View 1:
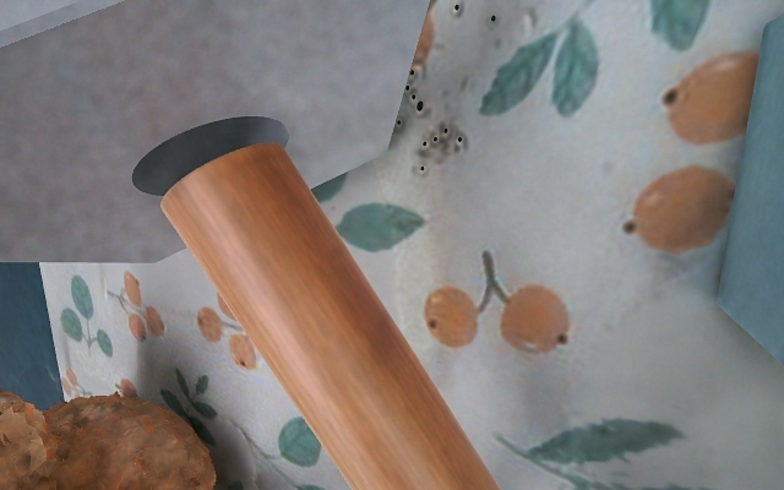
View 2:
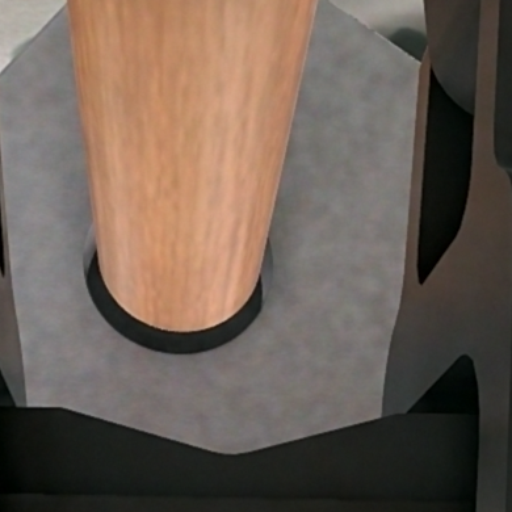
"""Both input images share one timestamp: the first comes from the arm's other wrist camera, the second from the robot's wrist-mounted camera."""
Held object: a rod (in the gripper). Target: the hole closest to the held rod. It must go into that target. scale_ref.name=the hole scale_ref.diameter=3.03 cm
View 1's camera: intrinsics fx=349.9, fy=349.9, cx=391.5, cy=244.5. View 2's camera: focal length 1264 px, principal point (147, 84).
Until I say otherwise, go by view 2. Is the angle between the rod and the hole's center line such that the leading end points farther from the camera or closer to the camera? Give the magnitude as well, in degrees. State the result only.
6.8° closer

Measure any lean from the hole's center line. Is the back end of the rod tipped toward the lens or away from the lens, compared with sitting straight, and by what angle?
Away from the lens, 6.8°

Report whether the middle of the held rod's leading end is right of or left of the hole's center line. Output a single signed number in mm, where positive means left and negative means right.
-0.1

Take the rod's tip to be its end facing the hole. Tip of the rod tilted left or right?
Right

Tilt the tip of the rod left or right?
Left

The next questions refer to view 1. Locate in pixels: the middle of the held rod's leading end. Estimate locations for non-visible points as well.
(226, 177)

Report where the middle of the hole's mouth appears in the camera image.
(218, 160)

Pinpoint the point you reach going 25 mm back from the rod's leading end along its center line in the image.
(294, 281)

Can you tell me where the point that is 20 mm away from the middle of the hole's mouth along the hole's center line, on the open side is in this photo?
(263, 248)

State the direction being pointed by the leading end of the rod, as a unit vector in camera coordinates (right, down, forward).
[-0.52, -0.85, -0.09]

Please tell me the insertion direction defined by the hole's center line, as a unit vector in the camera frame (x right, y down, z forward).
[-0.46, -0.89, 0.00]

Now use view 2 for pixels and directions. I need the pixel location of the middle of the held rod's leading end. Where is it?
(179, 255)

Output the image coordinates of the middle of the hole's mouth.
(178, 260)

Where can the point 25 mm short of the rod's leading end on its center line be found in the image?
(183, 181)

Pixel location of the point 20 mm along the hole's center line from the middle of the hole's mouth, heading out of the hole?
(184, 221)

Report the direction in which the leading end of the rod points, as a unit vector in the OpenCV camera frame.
[0.00, 0.53, 0.85]

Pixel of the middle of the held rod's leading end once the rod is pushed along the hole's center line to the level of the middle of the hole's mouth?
(178, 262)

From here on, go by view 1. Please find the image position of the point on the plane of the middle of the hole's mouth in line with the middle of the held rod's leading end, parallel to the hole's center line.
(217, 160)

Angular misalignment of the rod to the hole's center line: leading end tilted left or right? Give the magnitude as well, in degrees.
6.1° left

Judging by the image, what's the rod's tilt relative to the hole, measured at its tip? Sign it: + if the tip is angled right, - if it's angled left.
-6.1°
